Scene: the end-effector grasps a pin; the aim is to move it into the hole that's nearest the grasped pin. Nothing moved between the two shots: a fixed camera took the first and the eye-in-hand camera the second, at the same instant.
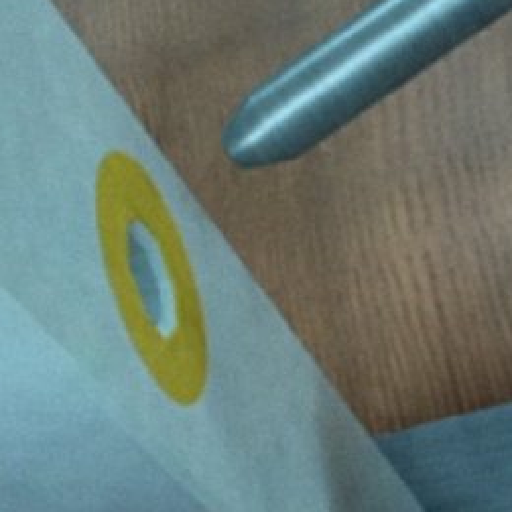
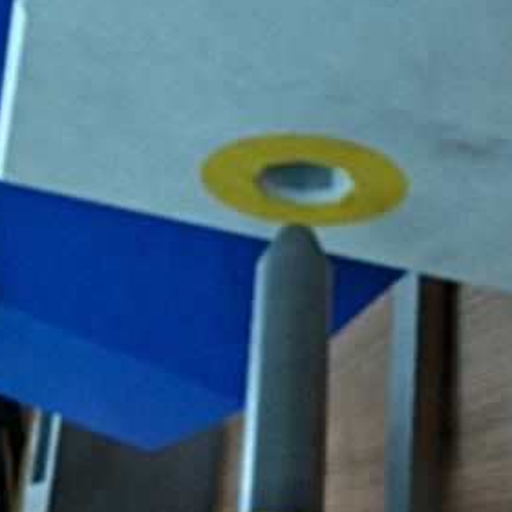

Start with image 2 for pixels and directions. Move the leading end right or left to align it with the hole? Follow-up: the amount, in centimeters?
0.04 cm right

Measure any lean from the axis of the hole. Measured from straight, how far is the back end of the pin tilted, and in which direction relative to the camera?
18°, toward the camera

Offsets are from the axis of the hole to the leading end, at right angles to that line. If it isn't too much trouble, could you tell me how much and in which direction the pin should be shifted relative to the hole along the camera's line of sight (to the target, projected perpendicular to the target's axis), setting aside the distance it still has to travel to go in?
9.3 mm away from the camera

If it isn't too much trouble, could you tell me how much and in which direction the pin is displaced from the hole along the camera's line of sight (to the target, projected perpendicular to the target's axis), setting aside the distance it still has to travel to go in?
9.3 mm toward the camera

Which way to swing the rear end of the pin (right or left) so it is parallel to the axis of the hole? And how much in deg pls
1° left

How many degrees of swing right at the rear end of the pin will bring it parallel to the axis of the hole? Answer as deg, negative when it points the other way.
-1
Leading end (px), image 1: (229, 154)
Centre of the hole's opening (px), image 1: (154, 277)
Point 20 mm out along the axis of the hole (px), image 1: (349, 215)
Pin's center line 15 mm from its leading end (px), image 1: (360, 63)
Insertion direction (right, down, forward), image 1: [-0.90, 0.28, 0.33]
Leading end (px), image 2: (296, 233)
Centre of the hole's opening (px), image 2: (303, 185)
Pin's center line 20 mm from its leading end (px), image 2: (288, 390)
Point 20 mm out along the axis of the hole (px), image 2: (292, 339)
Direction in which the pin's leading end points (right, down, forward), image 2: [0.04, -0.86, 0.51]
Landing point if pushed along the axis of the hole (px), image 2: (303, 148)
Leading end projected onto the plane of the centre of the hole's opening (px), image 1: (133, 187)

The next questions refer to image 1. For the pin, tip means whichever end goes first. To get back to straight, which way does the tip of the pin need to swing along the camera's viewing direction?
Away from the camera

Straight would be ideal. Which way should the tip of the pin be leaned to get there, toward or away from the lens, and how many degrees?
Away from the lens, 6°

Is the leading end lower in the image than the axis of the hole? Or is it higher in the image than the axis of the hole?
Higher
